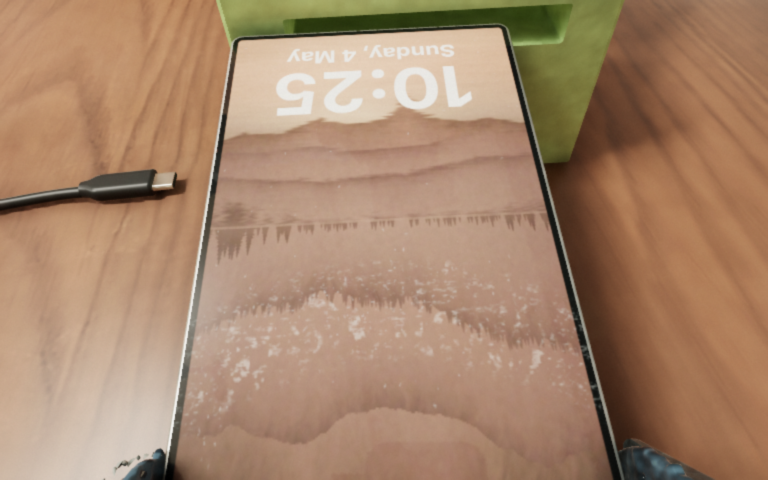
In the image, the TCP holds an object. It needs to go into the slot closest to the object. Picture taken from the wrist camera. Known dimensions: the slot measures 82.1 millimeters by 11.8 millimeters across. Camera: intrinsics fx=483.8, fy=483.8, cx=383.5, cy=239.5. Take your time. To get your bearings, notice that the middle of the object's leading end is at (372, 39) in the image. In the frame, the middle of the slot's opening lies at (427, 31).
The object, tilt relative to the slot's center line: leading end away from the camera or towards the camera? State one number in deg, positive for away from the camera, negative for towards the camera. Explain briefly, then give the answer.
Leading end at (372, 39)
50 mm back along its center line: (376, 179)
If it were straight, that would be at (378, 152)
The difference has a component of 28.5 px away from the camera
At about 3.23 px/mm, that's 28.5 / 3.23 = 8.8 mm
Its tail end leans asin(8.8 / 50) = 10° that way, so its leading end points towards the camera
So: -10
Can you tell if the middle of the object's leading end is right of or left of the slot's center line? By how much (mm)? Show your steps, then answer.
Leading end at (372, 39), slot at (427, 31)
Gap along the axis ≈ 0.8 mm
Pushed straight in, it lands at (372, 38)
Its miss has a component of 55.2 px left
Scale that way ≈ 3.44 px/mm
Offset = 55.2 / 3.44 = 16.0 mm
So: 16.0 mm left
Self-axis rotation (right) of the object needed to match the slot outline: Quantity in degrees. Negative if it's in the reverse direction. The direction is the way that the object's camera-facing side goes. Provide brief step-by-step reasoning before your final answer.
Across its leading end, its midline runs from (242, 45) to (502, 34)
Matched to the slot, that would run from (242, 45) to (503, 34)
So it's rolled about 0°
So: 0
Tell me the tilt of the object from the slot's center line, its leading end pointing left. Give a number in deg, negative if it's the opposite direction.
-2
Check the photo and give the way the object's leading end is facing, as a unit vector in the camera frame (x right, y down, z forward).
[-0.03, -0.87, 0.48]
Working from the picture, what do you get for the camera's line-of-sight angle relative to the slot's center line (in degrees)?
28
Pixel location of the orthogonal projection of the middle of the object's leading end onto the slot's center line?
(427, 33)
